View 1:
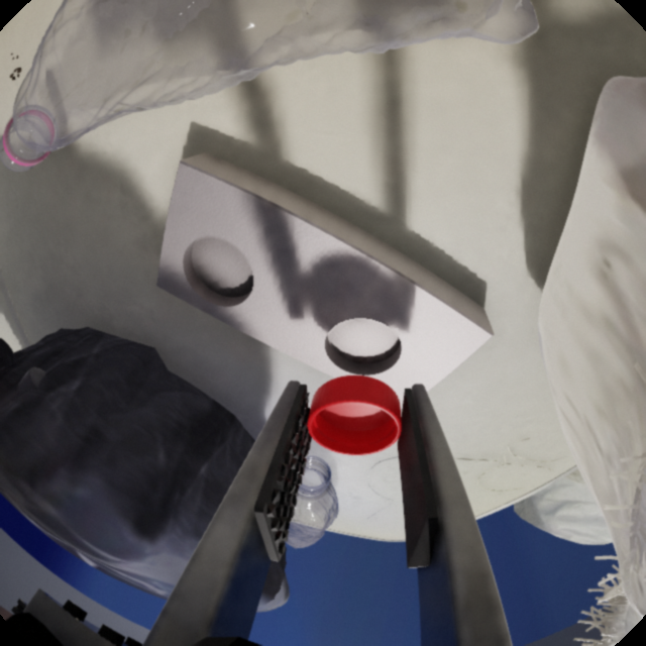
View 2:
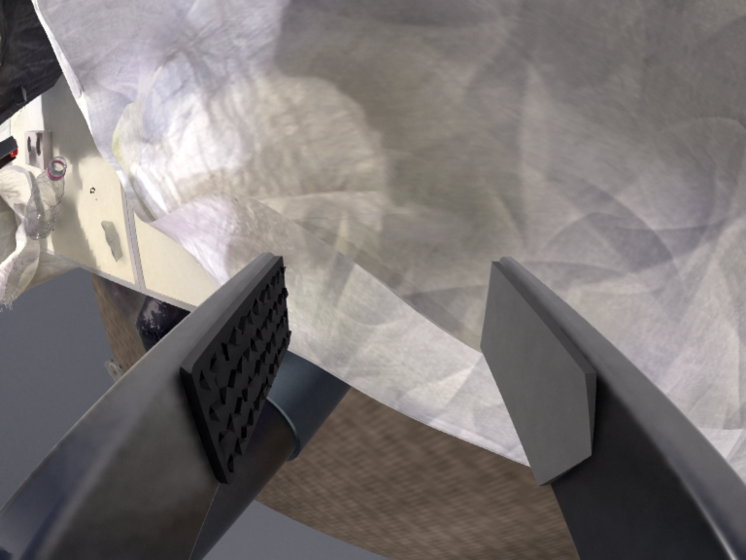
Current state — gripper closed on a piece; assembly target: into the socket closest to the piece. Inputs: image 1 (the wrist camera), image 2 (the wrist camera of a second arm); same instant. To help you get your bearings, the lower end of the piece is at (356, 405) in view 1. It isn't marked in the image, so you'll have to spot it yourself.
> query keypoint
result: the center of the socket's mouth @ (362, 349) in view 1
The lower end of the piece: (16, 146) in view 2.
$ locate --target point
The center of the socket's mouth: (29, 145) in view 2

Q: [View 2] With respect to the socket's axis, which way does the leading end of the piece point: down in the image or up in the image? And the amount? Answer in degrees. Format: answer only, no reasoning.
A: Up, 6°

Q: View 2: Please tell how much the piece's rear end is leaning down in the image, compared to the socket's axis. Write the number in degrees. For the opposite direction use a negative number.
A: +6
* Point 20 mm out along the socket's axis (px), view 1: (357, 387)
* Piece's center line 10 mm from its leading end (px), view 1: (354, 427)
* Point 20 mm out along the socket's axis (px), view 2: (19, 147)
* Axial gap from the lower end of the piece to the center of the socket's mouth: 26.4 mm
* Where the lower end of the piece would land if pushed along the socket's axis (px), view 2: (29, 144)
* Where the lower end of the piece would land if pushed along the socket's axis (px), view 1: (362, 352)

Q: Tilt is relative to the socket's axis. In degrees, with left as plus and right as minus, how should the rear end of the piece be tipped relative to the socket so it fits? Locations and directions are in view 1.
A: +3°

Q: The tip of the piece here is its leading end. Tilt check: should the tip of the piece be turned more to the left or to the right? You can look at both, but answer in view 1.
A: right
